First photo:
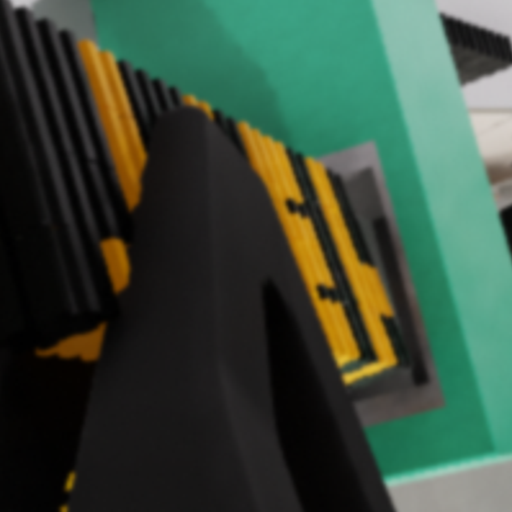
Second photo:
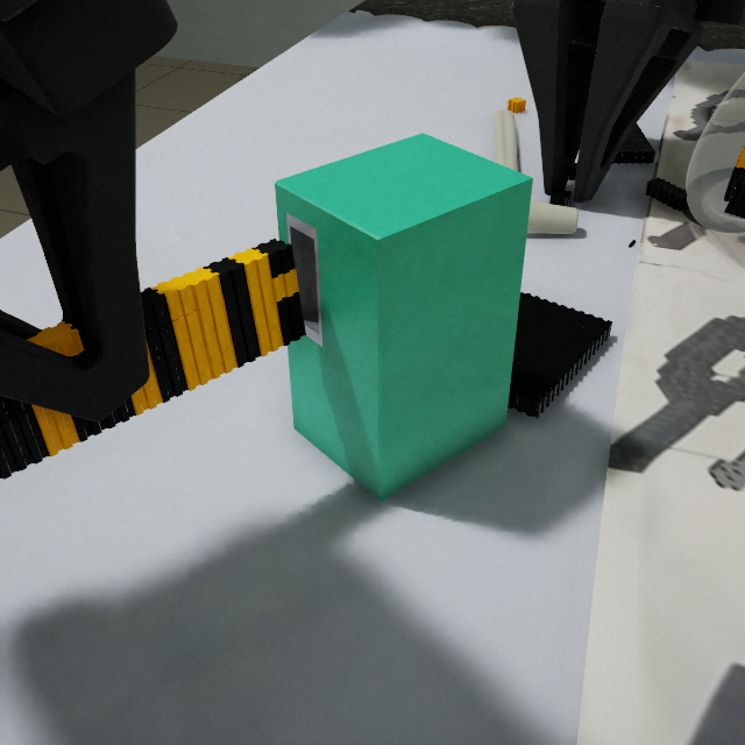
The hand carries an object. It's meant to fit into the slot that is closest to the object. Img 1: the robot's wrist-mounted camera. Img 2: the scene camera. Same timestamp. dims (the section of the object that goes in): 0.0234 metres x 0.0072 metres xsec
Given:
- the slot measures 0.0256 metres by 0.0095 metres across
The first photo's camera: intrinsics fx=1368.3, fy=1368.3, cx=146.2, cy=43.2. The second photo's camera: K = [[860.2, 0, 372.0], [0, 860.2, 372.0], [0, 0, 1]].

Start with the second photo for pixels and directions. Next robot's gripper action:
Turn the object 6.6° clockwise, as seen from its back end. Then guide it straight in.
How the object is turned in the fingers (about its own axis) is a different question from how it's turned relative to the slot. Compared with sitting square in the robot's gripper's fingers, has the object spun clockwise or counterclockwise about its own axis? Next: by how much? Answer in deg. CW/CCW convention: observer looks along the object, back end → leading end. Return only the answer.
7.4° counterclockwise
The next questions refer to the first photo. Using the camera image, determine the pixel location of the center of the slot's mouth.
(362, 282)
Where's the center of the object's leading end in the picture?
(351, 279)
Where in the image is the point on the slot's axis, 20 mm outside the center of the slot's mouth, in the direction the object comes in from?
(305, 266)
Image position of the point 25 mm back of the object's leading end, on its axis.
(272, 253)
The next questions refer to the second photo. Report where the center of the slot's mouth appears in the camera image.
(304, 281)
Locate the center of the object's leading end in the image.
(291, 287)
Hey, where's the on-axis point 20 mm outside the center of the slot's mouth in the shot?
(232, 310)
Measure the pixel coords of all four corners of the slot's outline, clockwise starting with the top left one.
(289, 225), (314, 239), (319, 335), (296, 318)
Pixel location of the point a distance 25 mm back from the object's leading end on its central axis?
(198, 327)
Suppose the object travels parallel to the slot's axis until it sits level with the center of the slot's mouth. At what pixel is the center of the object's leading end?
(305, 281)
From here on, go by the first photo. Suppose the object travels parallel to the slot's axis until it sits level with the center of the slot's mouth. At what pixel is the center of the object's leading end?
(361, 282)
